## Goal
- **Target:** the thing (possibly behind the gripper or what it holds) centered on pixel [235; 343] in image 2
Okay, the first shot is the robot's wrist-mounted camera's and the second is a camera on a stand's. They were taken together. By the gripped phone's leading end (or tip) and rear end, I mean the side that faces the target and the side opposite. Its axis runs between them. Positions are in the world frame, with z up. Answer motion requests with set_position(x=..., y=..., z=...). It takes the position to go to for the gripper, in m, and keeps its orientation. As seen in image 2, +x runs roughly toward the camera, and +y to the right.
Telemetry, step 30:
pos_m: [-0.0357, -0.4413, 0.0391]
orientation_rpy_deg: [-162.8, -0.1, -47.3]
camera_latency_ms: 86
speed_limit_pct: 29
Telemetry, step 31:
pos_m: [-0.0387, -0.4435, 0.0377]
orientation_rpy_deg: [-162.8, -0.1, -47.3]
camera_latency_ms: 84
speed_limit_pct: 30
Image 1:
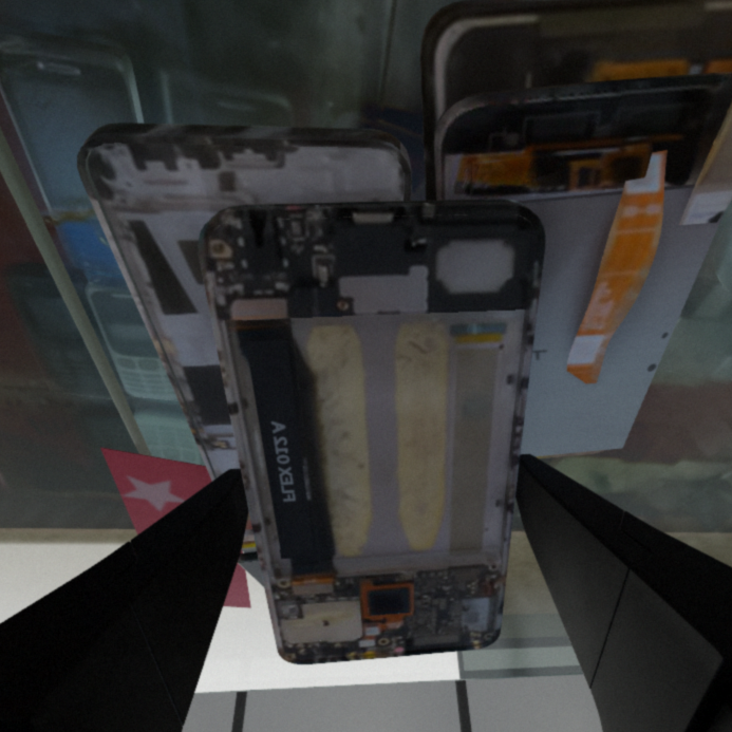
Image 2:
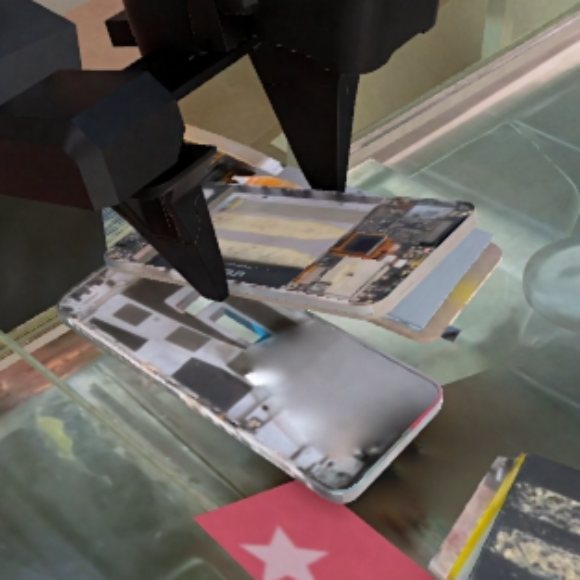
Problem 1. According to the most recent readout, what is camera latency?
84 ms
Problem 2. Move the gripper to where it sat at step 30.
set_position(x=-0.0357, y=-0.4413, z=0.0391)
